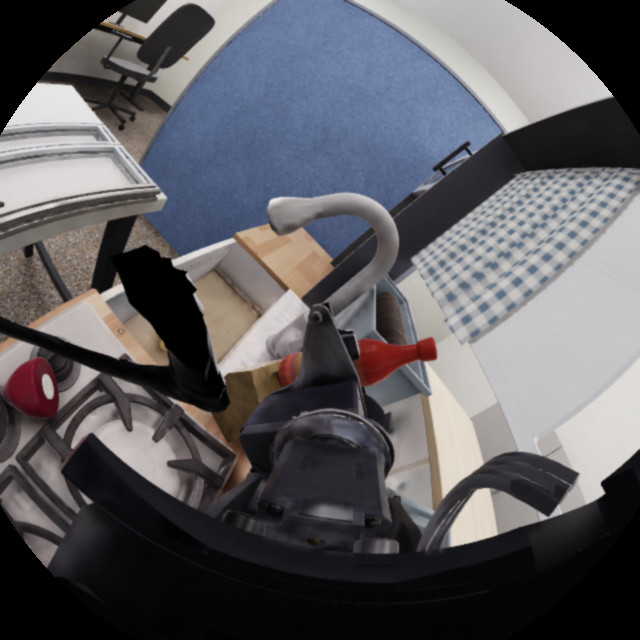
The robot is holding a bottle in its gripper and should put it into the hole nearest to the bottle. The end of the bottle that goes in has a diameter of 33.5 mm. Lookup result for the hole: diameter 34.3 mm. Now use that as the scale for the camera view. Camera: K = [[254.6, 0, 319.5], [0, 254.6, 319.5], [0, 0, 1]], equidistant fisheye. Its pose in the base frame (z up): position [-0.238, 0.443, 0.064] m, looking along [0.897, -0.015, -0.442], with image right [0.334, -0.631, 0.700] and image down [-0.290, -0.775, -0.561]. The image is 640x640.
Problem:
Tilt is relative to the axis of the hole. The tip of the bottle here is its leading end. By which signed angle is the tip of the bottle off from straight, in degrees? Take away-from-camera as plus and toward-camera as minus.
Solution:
-5°

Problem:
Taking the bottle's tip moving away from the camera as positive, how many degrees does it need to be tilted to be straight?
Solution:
5°

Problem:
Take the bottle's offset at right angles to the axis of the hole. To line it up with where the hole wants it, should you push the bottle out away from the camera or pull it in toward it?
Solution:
Push out

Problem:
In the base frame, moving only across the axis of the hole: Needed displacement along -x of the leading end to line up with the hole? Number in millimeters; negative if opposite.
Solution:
-10.2

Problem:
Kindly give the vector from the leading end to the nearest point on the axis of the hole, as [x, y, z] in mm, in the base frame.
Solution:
[10.2, -16.6, -6.3]

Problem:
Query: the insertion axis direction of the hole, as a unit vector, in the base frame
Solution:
[0.05, 0.38, -0.92]

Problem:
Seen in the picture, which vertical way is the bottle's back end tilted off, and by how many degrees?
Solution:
Up, 2°
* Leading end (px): (287, 375)
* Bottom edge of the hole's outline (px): (282, 408)
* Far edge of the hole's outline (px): (290, 388)
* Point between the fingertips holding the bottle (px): (348, 363)
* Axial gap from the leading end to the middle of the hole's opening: 22.1 mm
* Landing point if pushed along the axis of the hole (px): (266, 377)
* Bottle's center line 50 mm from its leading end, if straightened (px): (344, 368)
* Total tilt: 5 degrees
